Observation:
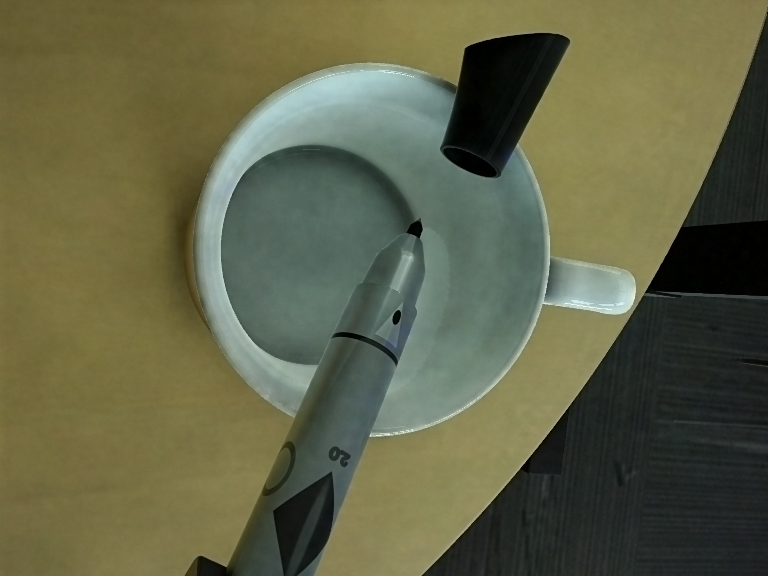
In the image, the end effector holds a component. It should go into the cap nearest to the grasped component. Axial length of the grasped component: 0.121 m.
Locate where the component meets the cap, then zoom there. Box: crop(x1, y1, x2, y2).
crop(260, 60, 510, 310)
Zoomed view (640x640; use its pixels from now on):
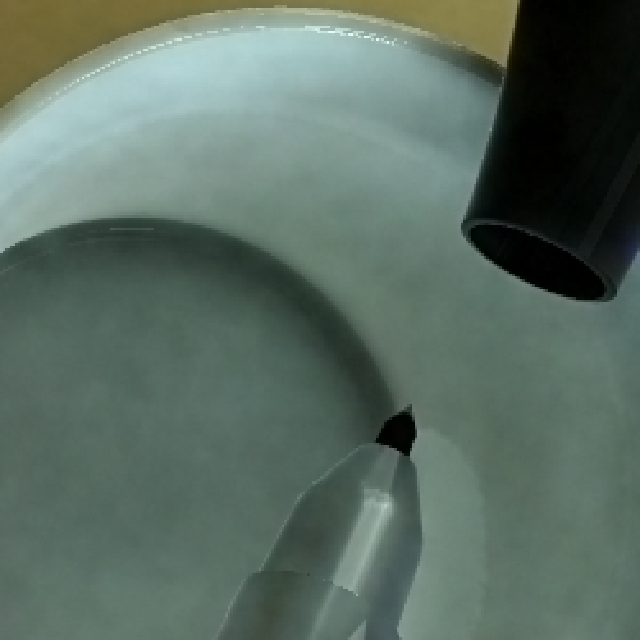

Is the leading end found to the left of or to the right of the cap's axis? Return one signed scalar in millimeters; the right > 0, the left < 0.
-5

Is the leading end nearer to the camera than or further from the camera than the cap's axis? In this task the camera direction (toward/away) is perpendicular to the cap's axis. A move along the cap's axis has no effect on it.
nearer

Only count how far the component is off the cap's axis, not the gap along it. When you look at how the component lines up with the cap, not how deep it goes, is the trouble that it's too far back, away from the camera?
No

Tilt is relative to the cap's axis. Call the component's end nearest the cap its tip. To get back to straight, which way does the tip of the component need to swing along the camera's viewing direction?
Toward the camera

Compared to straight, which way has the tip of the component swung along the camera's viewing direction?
Away from the camera

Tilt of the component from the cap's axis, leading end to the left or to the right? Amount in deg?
left, 3 deg

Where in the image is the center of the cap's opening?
[537, 261]

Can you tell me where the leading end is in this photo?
[411, 404]

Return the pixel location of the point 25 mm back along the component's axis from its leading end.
[315, 630]

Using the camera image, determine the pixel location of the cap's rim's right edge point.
[604, 294]

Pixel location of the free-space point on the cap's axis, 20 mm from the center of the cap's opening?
[445, 448]

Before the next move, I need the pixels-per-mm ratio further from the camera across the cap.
3.3

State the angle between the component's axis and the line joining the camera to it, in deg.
56 deg

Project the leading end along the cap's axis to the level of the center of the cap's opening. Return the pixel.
[498, 229]
